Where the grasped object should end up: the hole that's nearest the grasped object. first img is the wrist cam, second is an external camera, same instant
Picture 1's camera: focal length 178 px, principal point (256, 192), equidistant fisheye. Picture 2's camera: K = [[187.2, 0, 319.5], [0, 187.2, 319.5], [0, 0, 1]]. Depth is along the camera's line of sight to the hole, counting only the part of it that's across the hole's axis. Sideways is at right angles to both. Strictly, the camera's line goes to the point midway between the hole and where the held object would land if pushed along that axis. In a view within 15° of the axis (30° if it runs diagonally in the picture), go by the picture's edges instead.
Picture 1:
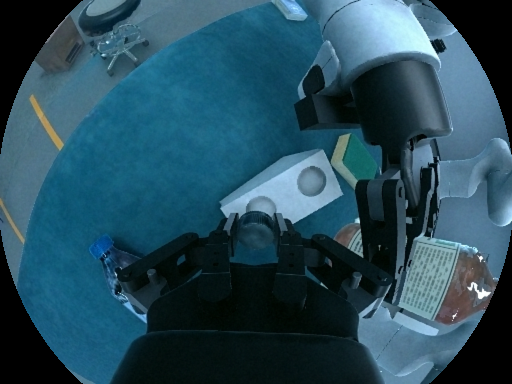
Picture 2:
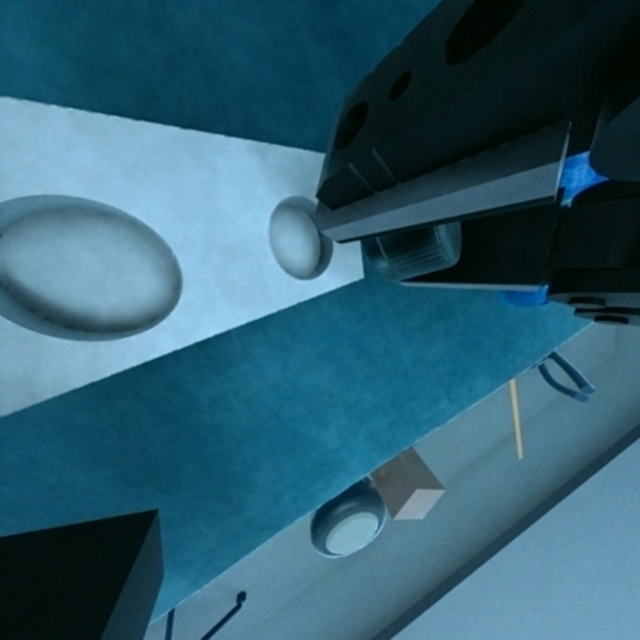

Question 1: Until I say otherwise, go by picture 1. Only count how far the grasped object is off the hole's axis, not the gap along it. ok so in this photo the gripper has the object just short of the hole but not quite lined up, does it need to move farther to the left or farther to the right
farther to the right
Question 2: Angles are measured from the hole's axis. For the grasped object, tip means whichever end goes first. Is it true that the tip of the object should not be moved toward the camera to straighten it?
Yes
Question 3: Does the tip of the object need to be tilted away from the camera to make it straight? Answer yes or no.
yes
